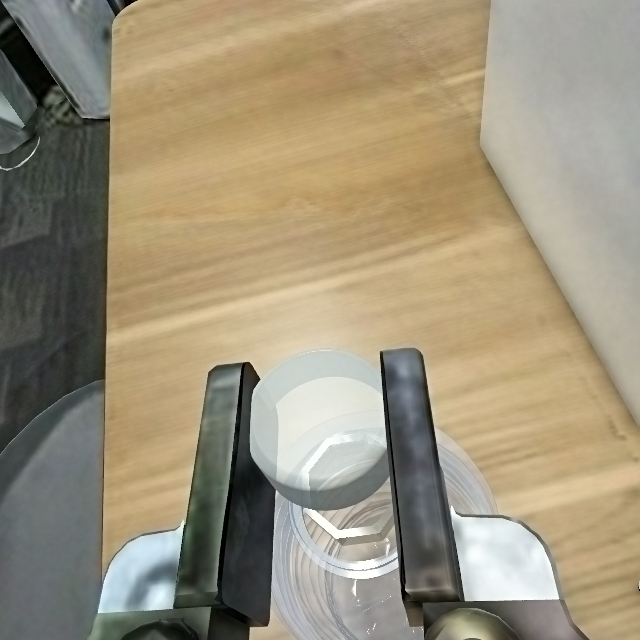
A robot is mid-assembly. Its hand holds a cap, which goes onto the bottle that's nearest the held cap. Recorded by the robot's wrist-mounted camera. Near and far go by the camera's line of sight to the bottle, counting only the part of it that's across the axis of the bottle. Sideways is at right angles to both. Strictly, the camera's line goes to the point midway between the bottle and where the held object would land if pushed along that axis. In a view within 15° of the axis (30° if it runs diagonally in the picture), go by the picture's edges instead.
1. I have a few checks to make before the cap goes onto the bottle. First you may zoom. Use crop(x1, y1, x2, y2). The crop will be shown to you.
crop(240, 340, 510, 610)
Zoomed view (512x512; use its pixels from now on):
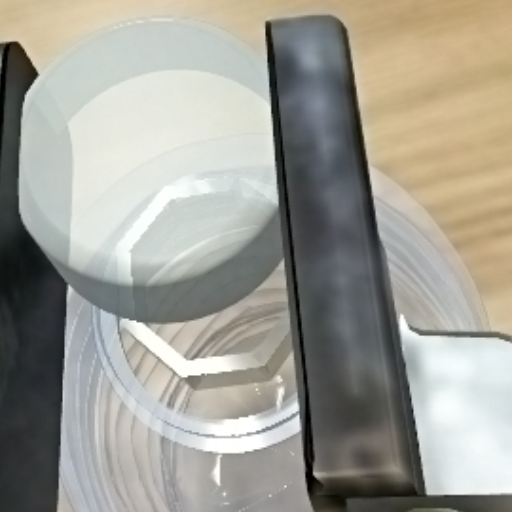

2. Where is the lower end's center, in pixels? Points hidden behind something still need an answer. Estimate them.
(168, 187)

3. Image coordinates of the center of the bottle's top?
(211, 271)

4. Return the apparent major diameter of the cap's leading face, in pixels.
272

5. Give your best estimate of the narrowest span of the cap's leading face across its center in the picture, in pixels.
248

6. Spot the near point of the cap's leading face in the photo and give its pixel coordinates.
(229, 307)

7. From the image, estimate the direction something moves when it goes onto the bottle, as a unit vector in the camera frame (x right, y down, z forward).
[0.18, 0.52, 0.83]

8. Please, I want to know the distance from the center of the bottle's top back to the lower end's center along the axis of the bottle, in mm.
11

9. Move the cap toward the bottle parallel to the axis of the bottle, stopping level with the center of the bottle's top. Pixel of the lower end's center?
(185, 221)

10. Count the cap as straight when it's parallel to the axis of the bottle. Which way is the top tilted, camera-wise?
Away from the camera.

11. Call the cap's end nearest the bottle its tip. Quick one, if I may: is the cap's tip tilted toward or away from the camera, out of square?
Toward

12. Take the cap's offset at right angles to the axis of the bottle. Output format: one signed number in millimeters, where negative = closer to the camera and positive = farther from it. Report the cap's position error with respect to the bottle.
6

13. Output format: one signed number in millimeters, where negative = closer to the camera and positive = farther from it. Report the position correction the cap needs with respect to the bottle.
-6
